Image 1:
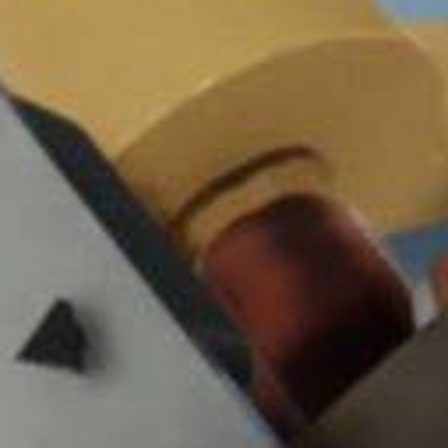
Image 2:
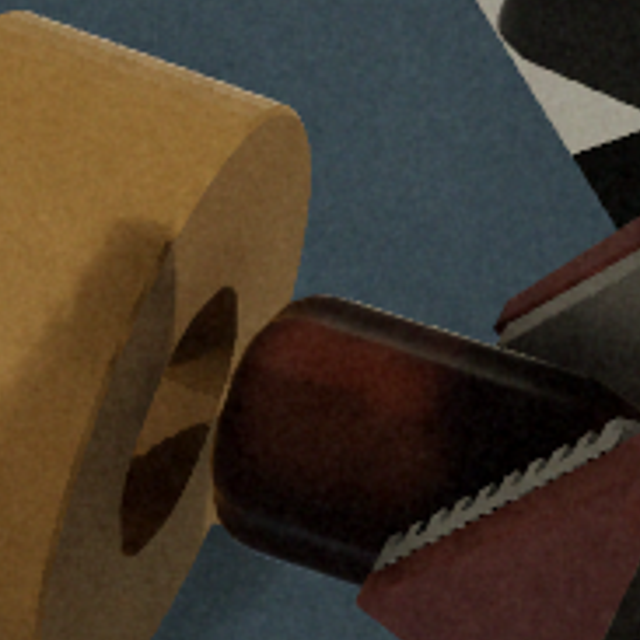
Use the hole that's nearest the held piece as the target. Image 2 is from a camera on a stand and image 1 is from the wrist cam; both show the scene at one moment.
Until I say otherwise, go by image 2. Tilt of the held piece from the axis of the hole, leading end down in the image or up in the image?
Down
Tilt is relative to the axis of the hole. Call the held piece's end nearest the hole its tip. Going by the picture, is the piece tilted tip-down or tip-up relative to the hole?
tip-down
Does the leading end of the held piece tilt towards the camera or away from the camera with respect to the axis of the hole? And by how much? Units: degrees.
4 deg away
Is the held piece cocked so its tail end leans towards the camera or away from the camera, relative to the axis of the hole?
Towards
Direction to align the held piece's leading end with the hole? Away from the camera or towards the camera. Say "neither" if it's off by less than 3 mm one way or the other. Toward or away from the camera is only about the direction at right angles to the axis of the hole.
Away
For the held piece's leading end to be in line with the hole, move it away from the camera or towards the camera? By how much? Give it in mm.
4.1 mm away
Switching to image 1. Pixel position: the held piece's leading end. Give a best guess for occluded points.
(257, 247)
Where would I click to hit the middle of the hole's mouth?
(244, 225)
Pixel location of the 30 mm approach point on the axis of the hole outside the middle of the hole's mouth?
(372, 398)
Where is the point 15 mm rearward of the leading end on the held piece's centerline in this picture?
(319, 333)
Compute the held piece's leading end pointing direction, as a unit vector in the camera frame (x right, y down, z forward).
[-0.53, -0.71, 0.46]
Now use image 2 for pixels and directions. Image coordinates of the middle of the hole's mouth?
(179, 421)
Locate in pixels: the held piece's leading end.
(244, 407)
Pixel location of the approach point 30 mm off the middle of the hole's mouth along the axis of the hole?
(458, 528)
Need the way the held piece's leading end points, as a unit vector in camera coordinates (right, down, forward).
[-0.90, -0.31, 0.30]
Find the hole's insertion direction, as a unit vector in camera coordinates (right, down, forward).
[-0.90, -0.36, 0.23]
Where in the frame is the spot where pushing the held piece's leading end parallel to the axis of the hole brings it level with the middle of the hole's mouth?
(183, 384)
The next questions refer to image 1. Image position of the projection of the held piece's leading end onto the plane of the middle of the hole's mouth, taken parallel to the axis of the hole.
(230, 210)
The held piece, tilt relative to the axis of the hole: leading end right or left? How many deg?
1 deg right
